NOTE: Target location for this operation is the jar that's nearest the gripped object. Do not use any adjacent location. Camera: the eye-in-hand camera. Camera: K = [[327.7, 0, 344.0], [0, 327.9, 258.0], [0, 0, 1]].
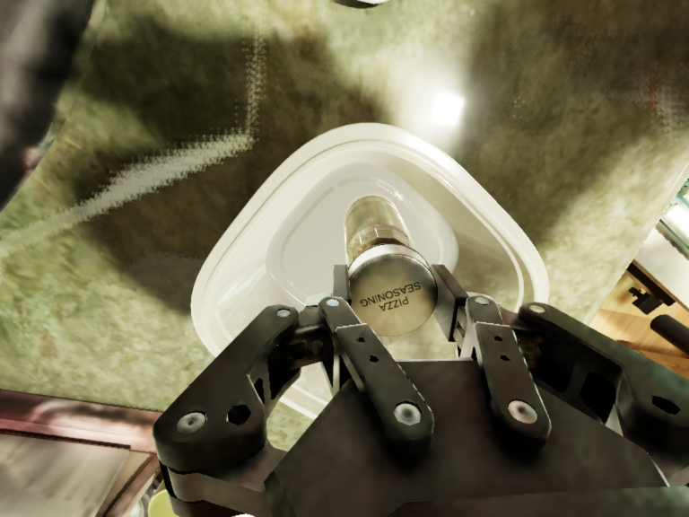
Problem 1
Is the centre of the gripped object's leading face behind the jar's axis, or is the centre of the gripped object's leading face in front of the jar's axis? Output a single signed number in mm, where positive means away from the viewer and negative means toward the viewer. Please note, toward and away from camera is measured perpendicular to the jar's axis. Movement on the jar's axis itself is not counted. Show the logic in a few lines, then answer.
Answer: Leading end at [388, 284], jar at [382, 266]
Gap along the axis ≈ 15.2 mm
Pushed straight on, it lands at [384, 270]
Its miss has a component of 4.0 px away from the viewer
Scale that way ≈ 1.61 px/mm
Offset = 4.0 / 1.61 = 2.5 mm
=> 2.5
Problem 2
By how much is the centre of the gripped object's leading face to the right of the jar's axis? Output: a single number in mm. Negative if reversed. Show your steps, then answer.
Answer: Leading end at [388, 284], jar at [382, 266]
Gap along the axis ≈ 15.2 mm
Pushed straight on, it lands at [384, 270]
Its miss has a component of 0.7 px to the right
Scale that way ≈ 1.84 px/mm
Offset = 0.7 / 1.84 = 0.4 mm
=> 0.4
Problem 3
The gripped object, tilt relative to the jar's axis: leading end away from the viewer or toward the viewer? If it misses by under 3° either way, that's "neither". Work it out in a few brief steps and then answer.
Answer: If it were straight, the gripped object would be seen about 31° from end-on
It's seen about 25° from end-on
Its rear end leans 31 - 25 = 6° toward the viewer, so its leading end points away from the viewer
=> away
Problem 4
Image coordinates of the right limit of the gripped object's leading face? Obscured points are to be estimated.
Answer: [431, 273]
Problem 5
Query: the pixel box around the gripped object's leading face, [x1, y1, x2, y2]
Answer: [344, 242, 432, 322]
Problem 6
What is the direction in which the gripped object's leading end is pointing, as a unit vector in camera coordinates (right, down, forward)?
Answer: [0.02, -0.34, 0.94]
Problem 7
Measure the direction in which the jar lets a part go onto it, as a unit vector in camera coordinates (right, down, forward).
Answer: [-0.01, -0.43, 0.90]
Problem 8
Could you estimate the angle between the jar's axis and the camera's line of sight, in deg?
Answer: 28
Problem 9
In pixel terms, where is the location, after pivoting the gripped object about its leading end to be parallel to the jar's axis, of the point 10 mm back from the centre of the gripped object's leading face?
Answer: [390, 295]
